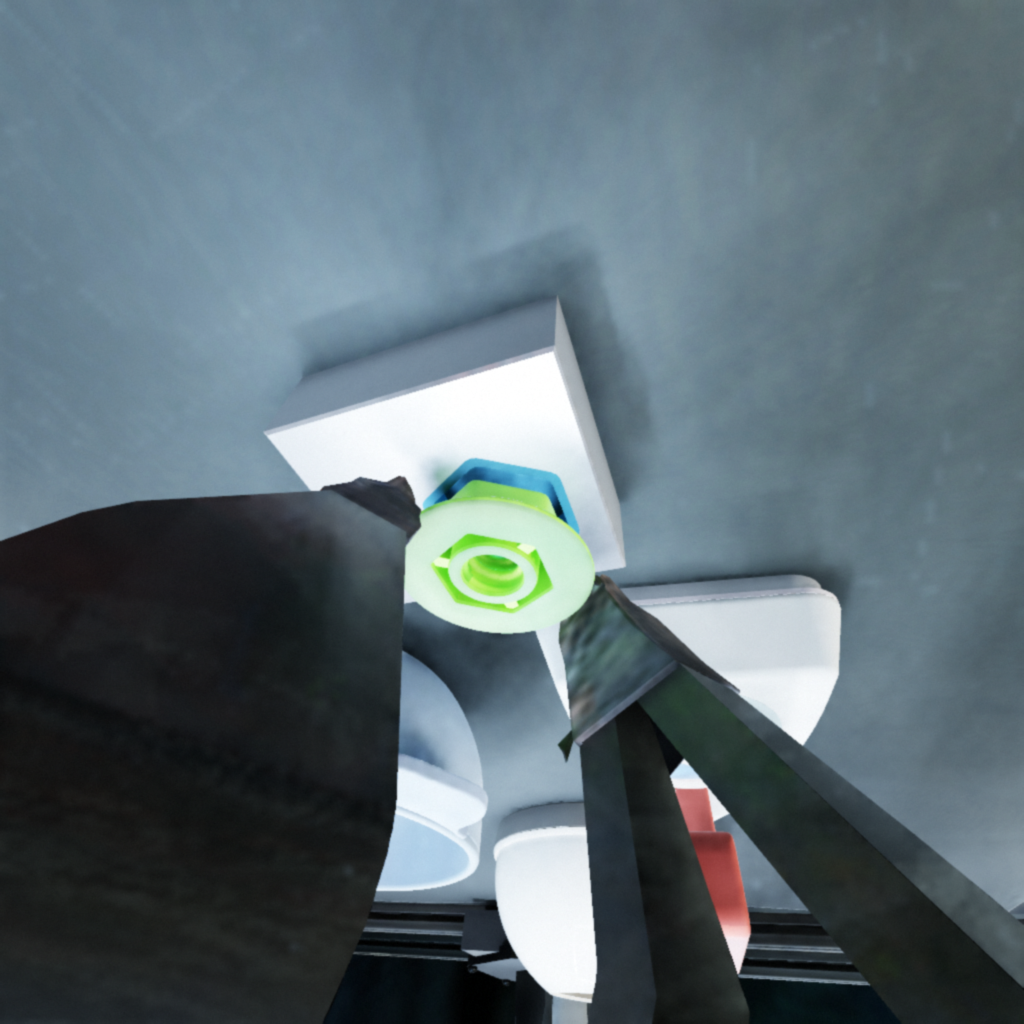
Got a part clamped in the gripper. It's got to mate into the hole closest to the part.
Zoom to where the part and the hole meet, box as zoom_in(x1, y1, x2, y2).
zoom_in(350, 390, 640, 680)
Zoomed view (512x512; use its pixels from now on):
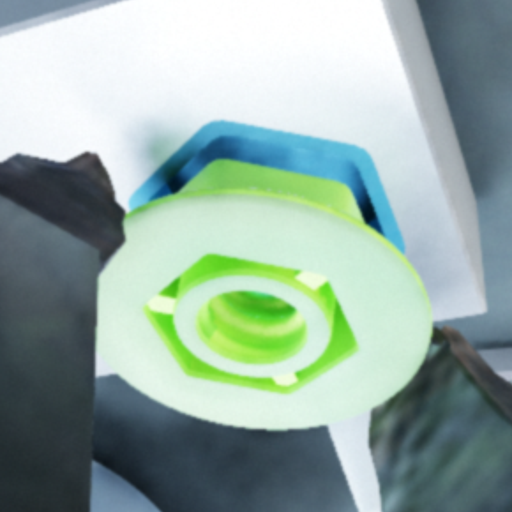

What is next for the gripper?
It's lined up and straight, so slide it straight in.

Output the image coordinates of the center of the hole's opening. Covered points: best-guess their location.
(267, 227)

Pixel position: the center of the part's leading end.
(264, 247)

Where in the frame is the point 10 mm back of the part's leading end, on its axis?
(253, 314)

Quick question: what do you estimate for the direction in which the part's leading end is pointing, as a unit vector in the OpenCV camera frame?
[0.10, -0.68, 0.73]

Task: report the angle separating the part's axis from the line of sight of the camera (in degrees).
46

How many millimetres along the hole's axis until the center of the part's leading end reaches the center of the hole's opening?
3 mm

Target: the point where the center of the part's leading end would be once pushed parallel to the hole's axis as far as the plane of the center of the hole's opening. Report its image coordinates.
(266, 229)

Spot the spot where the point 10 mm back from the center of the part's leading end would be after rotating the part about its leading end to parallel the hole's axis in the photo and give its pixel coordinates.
(255, 315)

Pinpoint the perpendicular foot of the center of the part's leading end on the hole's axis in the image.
(265, 245)
